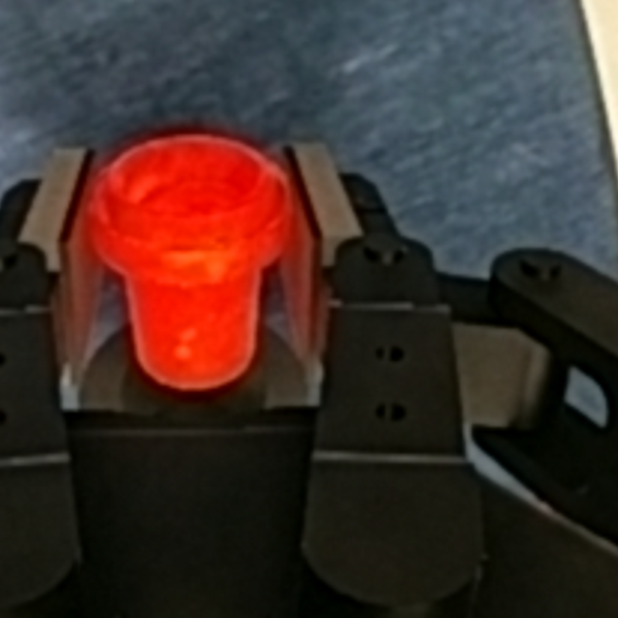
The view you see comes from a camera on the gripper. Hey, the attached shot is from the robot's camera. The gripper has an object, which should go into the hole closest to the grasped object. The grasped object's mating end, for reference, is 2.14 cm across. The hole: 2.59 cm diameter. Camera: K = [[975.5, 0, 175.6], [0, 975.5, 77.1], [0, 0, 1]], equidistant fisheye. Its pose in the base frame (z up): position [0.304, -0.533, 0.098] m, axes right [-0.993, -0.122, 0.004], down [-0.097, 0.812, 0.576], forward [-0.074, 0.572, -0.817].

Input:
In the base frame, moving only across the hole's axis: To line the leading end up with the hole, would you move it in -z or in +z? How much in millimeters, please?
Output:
0 mm

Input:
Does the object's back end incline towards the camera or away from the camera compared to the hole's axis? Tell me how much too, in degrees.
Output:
Away, 11.2°

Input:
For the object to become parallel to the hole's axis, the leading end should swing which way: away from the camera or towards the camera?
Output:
Away

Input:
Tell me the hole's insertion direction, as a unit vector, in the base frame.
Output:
[-0.16, 0.99, 0.00]

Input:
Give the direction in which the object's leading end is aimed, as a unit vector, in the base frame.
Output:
[-0.16, 0.97, 0.19]
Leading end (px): (195, 355)
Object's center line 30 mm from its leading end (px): (190, 205)
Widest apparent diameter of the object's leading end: 112 px
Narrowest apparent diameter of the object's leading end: 71 px
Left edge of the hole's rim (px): (119, 392)
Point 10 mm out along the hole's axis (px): (192, 355)
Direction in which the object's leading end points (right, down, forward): [0.04, 0.91, 0.41]
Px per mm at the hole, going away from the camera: 4.5
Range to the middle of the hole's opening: 17.3 cm
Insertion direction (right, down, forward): [0.03, 0.82, 0.58]

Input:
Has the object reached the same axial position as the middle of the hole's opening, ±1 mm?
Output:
No
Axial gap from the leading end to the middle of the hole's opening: 9 mm
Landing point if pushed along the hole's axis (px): (196, 388)
